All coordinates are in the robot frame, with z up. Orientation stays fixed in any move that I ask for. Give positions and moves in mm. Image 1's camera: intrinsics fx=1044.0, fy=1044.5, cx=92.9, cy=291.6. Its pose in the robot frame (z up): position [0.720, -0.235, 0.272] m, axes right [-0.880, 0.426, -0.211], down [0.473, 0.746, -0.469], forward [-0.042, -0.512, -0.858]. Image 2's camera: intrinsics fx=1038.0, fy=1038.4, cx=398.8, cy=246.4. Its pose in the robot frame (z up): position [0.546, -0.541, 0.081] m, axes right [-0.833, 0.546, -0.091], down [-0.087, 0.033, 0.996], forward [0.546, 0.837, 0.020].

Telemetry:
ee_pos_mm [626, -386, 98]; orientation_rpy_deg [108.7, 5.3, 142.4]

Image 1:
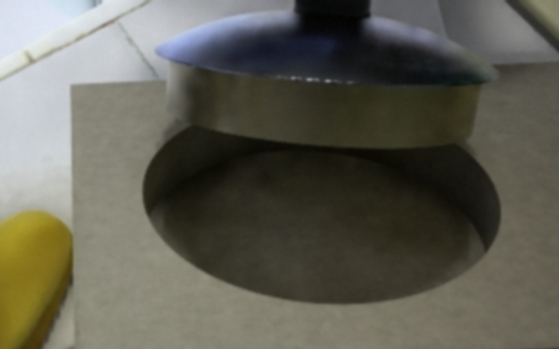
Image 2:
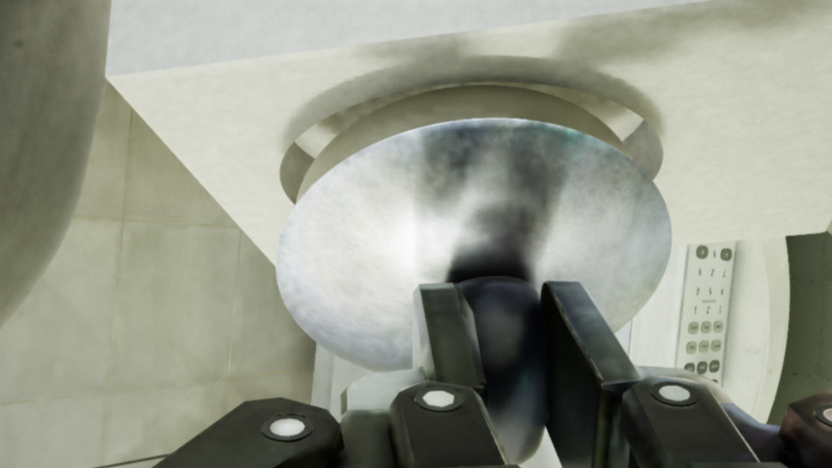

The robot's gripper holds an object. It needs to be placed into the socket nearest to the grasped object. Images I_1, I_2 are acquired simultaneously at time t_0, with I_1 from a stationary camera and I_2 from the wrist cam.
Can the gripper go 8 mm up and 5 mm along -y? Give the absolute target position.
[626, -391, 106]

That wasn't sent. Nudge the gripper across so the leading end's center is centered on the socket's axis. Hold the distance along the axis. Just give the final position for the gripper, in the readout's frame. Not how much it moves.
[629, -378, 101]
